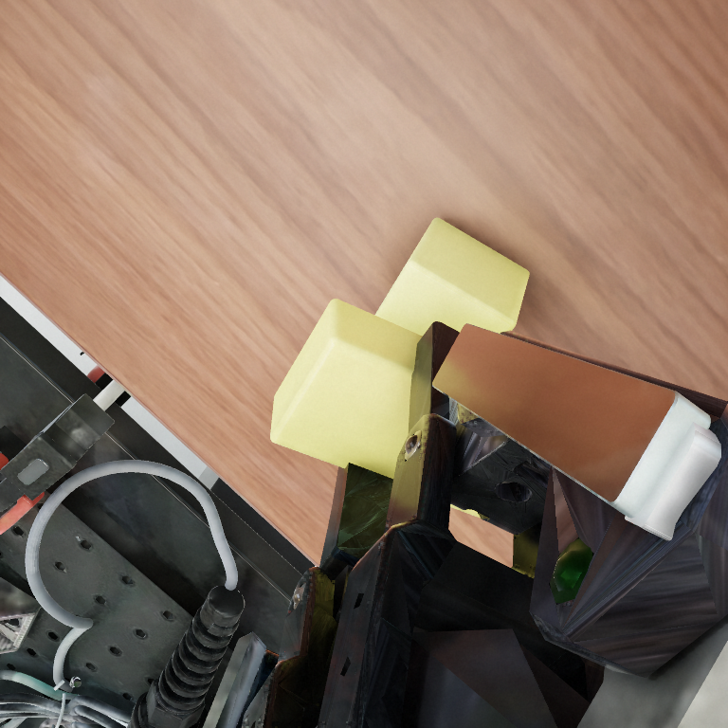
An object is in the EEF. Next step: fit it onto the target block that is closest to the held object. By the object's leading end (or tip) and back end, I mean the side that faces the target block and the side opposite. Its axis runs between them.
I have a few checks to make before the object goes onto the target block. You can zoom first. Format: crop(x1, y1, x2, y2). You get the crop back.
crop(230, 160, 620, 550)
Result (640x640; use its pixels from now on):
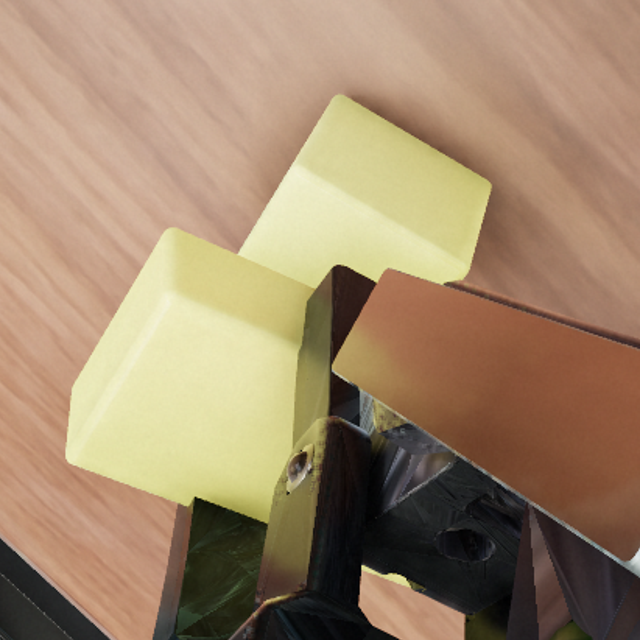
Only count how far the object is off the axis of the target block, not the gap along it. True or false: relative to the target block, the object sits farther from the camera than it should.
True
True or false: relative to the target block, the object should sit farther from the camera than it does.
False
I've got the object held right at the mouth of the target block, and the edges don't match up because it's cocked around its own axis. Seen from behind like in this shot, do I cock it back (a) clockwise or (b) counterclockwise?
b
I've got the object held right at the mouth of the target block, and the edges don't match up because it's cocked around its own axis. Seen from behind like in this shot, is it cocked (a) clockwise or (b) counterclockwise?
a
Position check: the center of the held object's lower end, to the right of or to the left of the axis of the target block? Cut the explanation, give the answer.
right
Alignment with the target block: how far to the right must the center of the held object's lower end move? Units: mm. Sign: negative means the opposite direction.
-4
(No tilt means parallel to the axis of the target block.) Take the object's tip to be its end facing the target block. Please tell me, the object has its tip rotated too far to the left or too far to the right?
Too far to the left.
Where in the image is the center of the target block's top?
(333, 289)
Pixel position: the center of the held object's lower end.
(320, 391)
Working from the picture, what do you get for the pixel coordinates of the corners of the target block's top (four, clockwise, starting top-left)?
(292, 160), (473, 270), (369, 407), (203, 307)
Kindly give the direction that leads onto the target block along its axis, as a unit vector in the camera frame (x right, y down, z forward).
[0.28, -0.50, 0.82]
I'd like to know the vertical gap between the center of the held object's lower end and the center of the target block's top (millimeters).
20 mm
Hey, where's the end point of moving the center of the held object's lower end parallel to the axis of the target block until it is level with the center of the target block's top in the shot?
(350, 317)
